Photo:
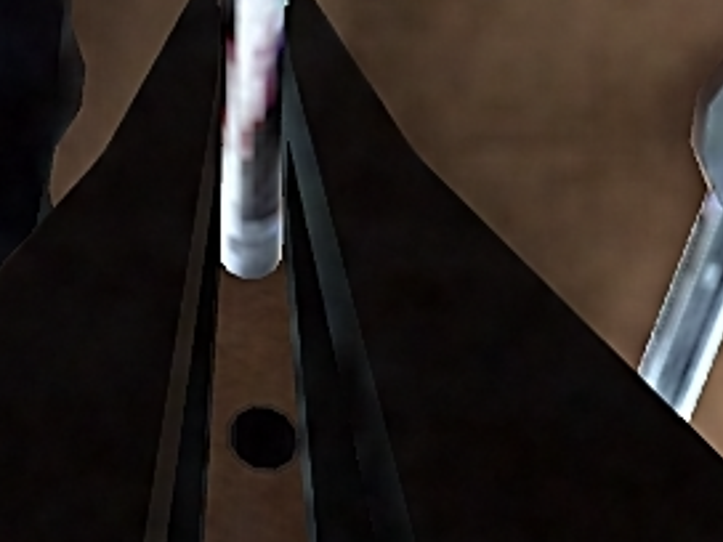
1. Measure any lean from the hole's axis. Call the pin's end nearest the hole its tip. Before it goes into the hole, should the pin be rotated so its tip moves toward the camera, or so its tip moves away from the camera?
It should be rotated so its tip moves toward the camera.

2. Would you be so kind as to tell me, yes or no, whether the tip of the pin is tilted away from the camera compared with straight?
Yes

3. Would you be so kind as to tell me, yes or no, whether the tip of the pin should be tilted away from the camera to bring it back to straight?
No

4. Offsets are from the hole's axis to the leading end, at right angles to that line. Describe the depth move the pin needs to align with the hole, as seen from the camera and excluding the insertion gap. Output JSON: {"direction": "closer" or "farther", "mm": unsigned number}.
{"direction": "closer", "mm": 1.6}

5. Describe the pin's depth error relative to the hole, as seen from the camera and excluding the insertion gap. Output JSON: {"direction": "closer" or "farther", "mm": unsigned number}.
{"direction": "farther", "mm": 1.6}

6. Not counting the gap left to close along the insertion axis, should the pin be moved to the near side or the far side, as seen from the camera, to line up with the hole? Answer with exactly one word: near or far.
near

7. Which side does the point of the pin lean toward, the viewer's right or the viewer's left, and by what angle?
The viewer's right, 3°

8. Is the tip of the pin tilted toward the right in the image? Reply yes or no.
yes

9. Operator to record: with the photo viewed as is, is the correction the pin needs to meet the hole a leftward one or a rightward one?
Rightward

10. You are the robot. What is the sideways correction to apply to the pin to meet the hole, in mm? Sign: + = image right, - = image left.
+3.3 mm
